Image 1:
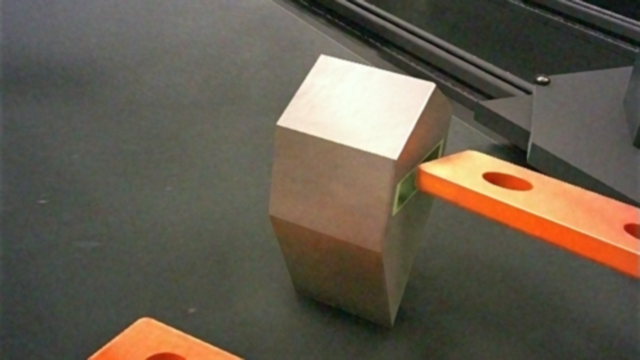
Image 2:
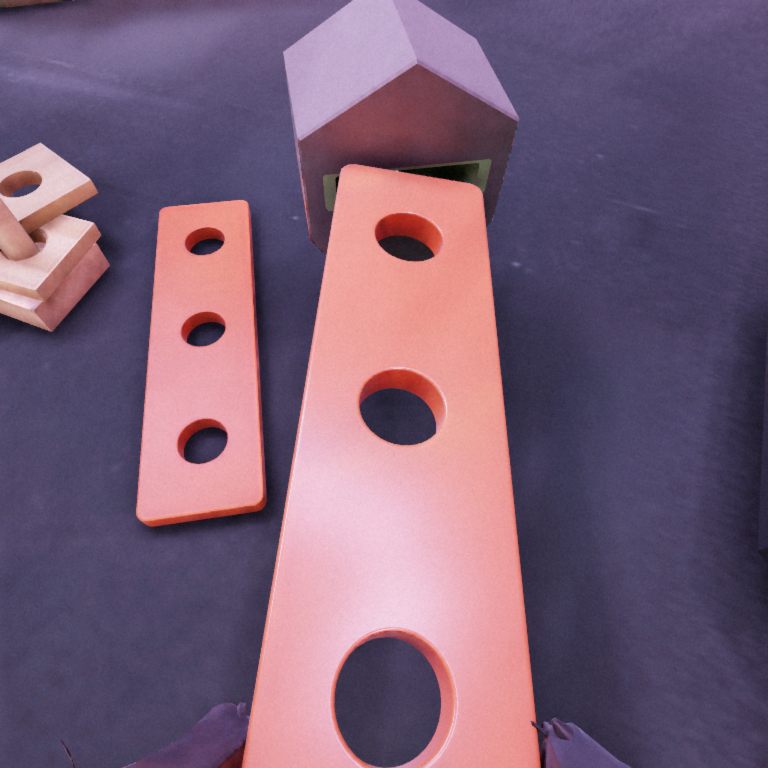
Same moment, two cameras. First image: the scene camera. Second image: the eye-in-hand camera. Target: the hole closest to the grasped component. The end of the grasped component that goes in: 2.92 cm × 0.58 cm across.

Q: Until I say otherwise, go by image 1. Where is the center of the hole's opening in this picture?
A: x=419, y=175

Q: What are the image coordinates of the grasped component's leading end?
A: x=441, y=166

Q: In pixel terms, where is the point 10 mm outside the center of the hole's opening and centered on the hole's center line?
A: x=455, y=185

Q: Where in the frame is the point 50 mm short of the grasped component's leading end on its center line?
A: x=629, y=238

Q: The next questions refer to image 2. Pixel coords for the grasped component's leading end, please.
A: x=410, y=184

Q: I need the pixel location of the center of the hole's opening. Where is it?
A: x=407, y=185

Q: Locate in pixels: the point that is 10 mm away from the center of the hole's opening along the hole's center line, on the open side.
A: x=417, y=216

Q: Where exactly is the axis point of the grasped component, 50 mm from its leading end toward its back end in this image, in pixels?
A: x=403, y=389

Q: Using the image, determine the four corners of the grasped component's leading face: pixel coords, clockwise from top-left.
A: x=343, y=161, x=480, y=183, x=472, y=206, x=341, y=186

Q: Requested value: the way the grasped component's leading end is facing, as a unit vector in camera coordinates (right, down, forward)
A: [0.05, -0.84, 0.54]

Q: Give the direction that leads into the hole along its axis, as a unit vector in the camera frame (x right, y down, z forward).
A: [-0.18, -0.84, 0.50]

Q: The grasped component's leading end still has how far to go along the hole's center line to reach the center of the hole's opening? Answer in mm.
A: 5.6 mm

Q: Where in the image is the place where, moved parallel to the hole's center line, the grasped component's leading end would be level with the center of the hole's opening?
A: x=404, y=167

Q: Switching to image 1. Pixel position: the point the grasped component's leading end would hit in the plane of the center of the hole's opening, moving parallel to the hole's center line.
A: x=421, y=160

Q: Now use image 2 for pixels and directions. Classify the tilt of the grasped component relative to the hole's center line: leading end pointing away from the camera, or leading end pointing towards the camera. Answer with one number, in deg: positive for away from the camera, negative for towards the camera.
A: 6

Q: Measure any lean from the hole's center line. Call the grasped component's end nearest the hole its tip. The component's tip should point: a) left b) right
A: a

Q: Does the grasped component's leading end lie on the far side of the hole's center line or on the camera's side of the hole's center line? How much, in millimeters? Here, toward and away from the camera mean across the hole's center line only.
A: camera's side, 4.7 mm

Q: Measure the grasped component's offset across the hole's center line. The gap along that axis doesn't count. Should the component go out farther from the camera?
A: Yes

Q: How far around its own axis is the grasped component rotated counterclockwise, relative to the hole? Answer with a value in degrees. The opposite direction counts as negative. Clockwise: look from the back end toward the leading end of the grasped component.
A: -7

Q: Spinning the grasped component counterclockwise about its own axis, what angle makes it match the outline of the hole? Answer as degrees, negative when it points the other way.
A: 7

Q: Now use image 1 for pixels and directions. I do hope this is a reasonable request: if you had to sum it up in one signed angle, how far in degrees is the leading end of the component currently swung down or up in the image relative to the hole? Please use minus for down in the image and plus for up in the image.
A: +4°
